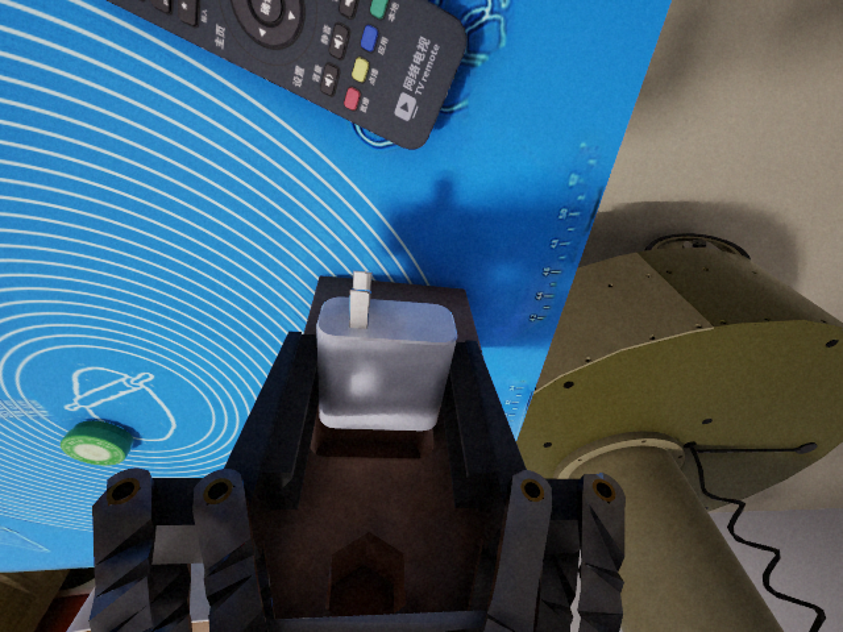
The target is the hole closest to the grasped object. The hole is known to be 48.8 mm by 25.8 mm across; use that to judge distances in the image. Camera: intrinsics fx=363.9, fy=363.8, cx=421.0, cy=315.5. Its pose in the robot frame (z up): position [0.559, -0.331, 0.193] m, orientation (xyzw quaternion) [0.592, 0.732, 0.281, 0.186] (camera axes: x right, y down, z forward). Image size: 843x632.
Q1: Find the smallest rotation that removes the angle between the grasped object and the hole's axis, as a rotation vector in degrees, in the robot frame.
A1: [0, 4, -1]

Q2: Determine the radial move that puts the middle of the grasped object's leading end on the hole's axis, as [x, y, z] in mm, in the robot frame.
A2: [0.2, -2.2, 9.9]

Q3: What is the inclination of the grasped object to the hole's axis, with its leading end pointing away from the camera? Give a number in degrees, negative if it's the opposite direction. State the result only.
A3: -4

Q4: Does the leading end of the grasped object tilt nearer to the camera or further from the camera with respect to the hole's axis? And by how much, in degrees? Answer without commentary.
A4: nearer, 4 degrees

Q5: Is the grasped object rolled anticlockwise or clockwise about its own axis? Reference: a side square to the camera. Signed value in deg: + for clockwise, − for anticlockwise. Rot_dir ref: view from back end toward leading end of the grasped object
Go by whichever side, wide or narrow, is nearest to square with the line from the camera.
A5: -3

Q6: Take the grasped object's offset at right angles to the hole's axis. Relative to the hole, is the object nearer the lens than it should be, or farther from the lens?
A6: Farther

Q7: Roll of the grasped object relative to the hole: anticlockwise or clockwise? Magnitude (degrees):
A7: 0 degrees

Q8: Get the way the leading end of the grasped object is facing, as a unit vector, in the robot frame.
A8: [0.99, 0.09, 0.08]

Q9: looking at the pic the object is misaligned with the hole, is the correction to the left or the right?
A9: to the left

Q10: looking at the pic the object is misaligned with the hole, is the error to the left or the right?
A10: to the right
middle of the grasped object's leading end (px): (379, 405)
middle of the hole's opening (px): (373, 428)
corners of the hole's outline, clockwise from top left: (316, 399), (430, 404), (435, 459), (305, 456)
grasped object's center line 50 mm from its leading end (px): (390, 307)
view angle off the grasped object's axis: 42 degrees
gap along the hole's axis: 1.8 mm
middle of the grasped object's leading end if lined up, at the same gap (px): (373, 425)
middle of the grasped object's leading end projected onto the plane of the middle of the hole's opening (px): (379, 408)
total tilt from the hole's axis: 5 degrees
